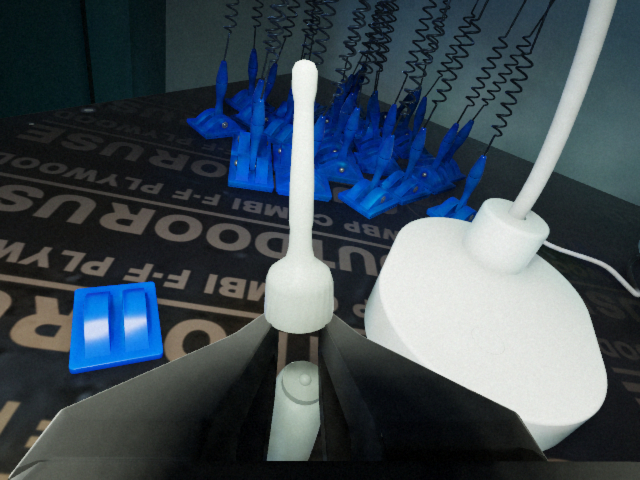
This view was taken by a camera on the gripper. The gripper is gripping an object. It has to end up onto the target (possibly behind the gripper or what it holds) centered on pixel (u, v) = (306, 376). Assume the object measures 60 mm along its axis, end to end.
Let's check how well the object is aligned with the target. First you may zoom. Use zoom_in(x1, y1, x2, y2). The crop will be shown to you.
zoom_in(180, 210, 420, 450)
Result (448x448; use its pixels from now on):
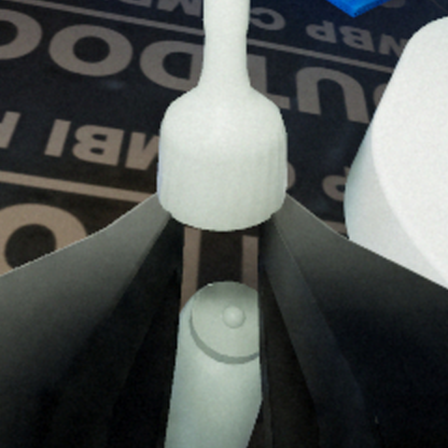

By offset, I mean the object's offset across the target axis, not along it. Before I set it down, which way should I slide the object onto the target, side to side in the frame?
Right

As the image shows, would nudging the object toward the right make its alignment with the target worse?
No

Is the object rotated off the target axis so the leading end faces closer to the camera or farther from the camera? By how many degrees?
9.9° closer

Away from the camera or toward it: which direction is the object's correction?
Toward the camera.

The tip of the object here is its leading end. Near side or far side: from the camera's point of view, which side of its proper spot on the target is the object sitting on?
Far side

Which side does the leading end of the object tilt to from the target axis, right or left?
right

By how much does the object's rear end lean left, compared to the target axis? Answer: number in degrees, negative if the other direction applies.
13.4

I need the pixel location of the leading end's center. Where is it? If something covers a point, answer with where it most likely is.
[221, 191]

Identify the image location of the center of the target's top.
[235, 311]

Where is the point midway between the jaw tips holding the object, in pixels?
[221, 218]

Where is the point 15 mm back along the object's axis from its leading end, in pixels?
[224, 97]

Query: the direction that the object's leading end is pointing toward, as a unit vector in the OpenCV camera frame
[-0.04, 0.91, 0.41]

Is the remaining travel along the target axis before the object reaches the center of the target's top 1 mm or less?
no

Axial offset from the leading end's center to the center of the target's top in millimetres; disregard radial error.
24.0 mm

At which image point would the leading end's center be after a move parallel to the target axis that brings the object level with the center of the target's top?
[191, 291]
